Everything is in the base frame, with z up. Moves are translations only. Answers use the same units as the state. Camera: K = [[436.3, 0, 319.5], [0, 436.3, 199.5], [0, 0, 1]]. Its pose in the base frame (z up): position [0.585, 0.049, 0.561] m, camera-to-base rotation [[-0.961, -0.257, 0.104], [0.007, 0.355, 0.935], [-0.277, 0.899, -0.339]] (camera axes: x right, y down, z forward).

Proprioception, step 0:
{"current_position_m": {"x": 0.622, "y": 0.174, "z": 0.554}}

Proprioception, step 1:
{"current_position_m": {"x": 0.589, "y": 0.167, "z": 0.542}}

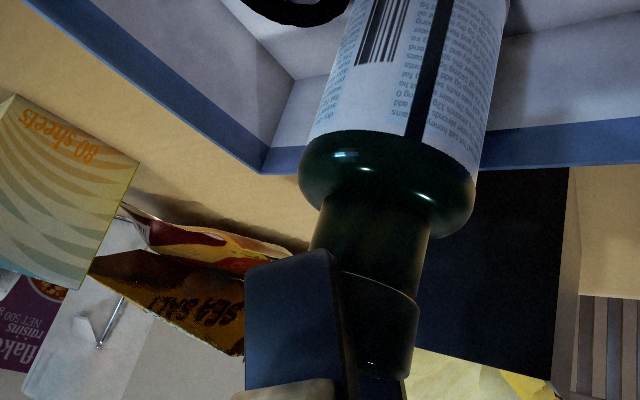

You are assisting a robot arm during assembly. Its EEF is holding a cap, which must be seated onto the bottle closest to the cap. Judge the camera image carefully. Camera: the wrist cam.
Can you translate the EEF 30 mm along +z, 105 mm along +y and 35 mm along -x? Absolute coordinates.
{"x": 0.554, "y": 0.272, "z": 0.572}

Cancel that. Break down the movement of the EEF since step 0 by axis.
{"x": -0.033, "y": -0.007, "z": -0.012}
